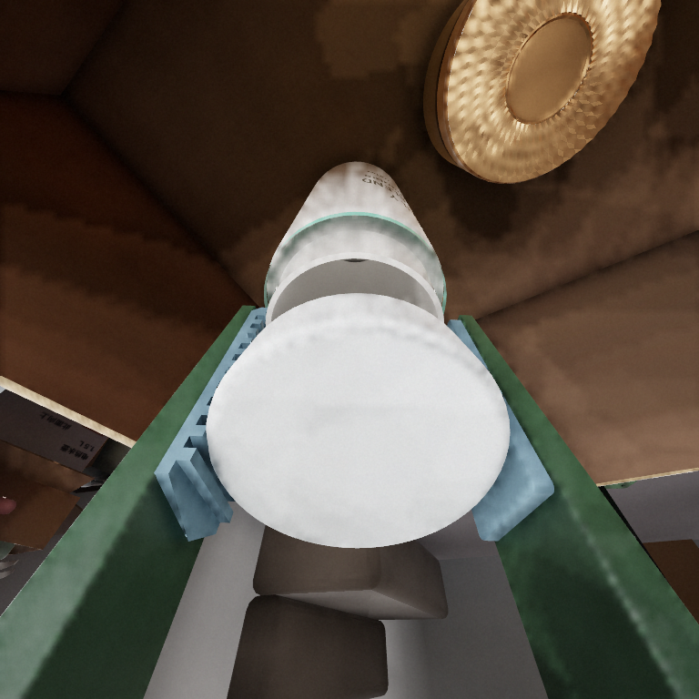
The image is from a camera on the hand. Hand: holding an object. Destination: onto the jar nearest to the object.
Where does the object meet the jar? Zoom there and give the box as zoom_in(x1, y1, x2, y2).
zoom_in(160, 140, 560, 540)
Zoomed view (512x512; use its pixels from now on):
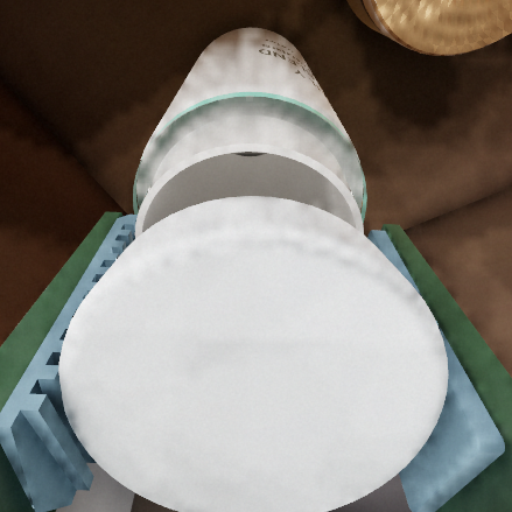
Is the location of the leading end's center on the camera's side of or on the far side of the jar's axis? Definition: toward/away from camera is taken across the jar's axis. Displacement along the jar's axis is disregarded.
Far side
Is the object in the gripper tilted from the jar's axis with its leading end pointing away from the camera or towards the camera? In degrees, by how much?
16 degrees away
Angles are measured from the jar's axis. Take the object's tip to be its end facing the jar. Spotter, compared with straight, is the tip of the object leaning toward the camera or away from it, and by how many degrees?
Away from the camera, 16°
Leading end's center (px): [250, 340]
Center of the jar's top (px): [248, 254]
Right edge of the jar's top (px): [361, 255]
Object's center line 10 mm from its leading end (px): [251, 383]
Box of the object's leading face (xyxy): [102, 194, 401, 441]
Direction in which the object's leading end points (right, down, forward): [0.01, -0.43, 0.90]
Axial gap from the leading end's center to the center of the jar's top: 15.2 mm
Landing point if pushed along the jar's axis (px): [250, 279]
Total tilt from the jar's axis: 16 degrees
